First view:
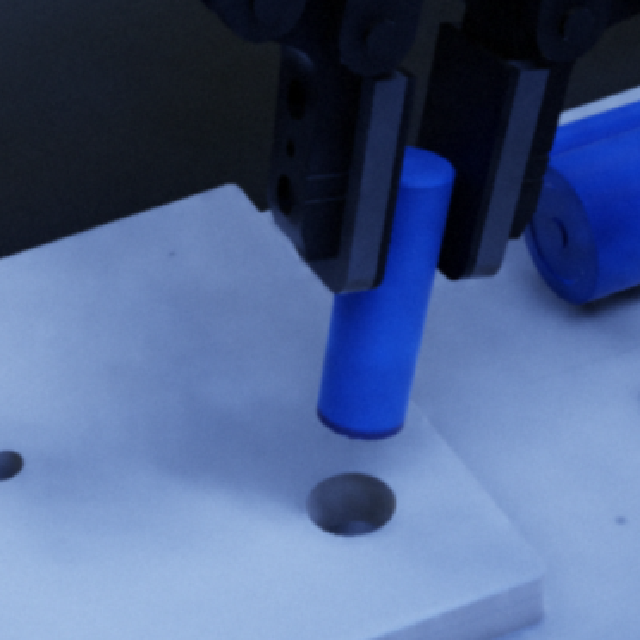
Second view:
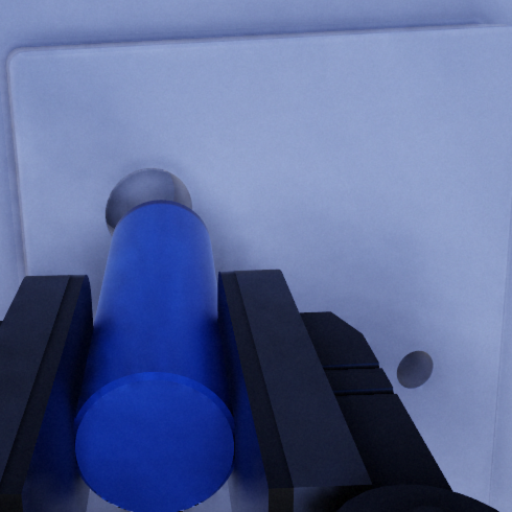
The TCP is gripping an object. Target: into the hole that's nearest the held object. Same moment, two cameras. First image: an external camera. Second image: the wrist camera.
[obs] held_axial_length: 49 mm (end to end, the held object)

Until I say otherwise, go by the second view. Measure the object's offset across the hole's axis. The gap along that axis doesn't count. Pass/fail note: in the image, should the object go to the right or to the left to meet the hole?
To the right
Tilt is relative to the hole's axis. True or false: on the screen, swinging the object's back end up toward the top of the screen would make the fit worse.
False
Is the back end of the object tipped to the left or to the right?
left
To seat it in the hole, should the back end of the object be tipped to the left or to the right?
right
